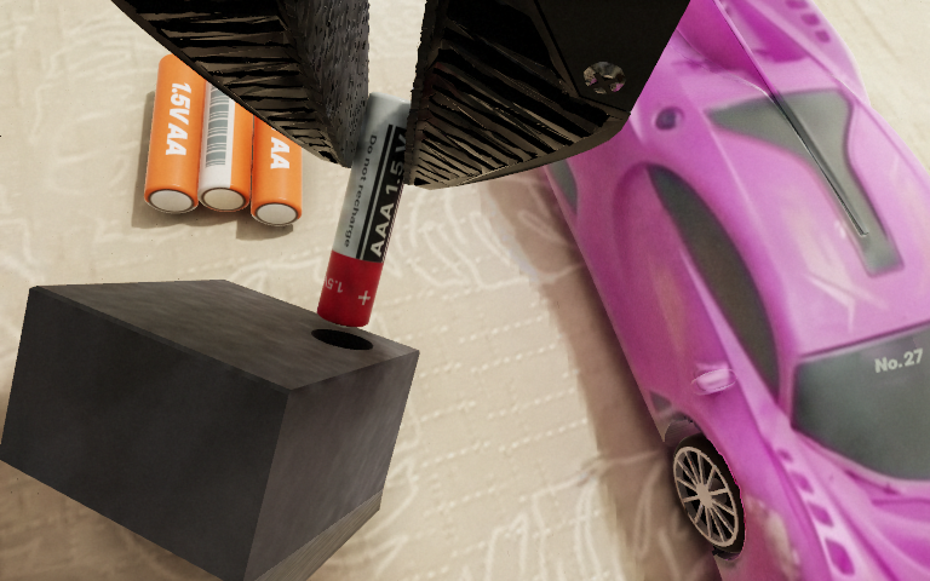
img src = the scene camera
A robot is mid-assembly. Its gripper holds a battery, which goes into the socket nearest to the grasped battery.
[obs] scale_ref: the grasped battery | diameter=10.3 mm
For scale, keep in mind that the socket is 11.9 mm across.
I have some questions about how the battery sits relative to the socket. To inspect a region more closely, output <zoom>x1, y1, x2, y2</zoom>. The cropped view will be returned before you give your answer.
<zoom>210, 130, 500, 420</zoom>
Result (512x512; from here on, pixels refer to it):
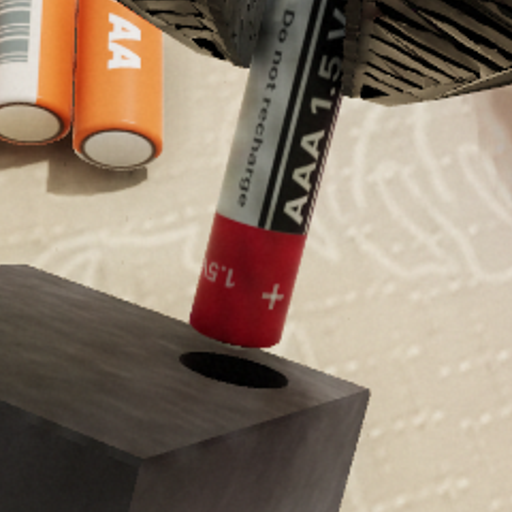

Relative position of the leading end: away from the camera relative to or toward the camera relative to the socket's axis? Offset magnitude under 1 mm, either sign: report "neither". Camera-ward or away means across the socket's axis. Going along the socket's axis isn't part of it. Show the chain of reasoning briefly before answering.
Leading end at [231, 344], socket at [234, 369]
Gap along the axis ≈ 1.6 mm
Pushed straight in, it lands at [228, 357]
Its miss has a component of 10.4 px away from the camera
Scale that way ≈ 2.25 px/mm
Offset = 10.4 / 2.25 = 4.6 mm
Answer: Away

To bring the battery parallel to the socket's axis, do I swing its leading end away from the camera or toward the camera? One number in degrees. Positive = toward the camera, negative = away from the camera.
1

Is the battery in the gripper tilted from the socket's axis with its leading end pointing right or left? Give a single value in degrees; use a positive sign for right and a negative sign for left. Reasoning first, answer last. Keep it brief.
Leading end at [231, 344]
30 mm back along its center line: [297, 78]
If it were straight, that would be at [298, 78]
The difference has a component of 0.8 px left
At about 9.48 px/mm, that's 0.8 / 9.48 = 0.1 mm
Its back end leans asin(0.1 / 30) = 0° that way
Answer: 0

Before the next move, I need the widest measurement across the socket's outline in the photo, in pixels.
113 px

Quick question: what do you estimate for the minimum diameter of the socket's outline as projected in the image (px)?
28 px

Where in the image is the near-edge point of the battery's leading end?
[228, 355]

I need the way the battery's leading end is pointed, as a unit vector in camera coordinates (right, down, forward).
[-0.26, 0.95, 0.15]

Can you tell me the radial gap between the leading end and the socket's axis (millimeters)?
4.7 mm
